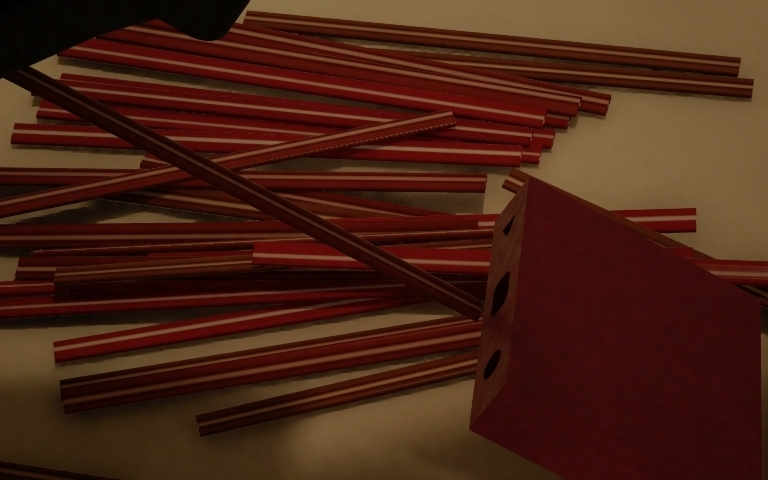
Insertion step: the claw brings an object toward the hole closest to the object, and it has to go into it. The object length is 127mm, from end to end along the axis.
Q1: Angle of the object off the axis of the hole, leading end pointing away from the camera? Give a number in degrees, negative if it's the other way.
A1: +0.5

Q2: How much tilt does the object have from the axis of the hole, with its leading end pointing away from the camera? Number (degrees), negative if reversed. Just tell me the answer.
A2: +0.5

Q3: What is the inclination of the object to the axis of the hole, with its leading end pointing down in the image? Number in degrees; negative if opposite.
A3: 0.0

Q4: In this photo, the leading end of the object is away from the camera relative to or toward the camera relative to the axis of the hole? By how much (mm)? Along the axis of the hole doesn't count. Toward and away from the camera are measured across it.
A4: 1.1 mm away

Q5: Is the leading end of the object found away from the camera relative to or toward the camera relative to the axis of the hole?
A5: Away

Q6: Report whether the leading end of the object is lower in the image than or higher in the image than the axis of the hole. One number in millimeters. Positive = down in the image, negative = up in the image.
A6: +5.0

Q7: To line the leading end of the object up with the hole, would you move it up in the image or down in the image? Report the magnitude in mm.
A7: 5.0 mm up
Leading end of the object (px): (478, 311)
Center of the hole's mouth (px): (500, 293)
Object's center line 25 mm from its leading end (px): (368, 254)
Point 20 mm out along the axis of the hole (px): (412, 247)
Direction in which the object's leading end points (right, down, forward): [0.86, 0.45, 0.23]
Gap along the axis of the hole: 1.9 mm
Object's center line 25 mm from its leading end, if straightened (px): (368, 254)
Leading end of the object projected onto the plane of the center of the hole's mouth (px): (487, 315)
